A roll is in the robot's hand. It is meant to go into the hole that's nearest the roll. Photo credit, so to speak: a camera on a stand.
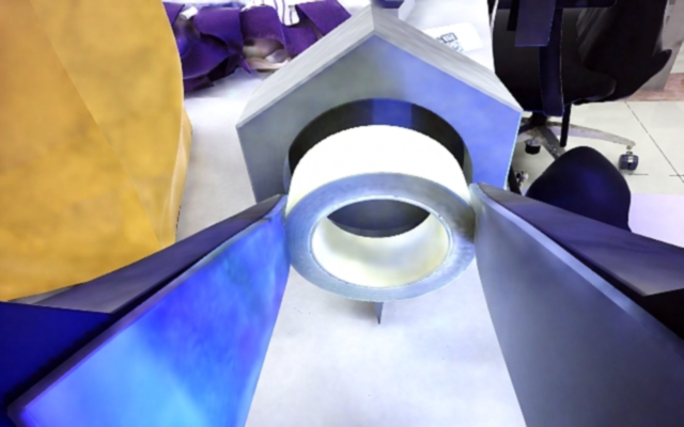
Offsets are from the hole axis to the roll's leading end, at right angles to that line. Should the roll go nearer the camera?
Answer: Yes

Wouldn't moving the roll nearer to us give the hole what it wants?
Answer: Yes

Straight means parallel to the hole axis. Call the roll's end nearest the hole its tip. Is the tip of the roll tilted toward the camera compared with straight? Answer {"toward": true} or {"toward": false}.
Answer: {"toward": true}

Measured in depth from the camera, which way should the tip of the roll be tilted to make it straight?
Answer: Away from the camera
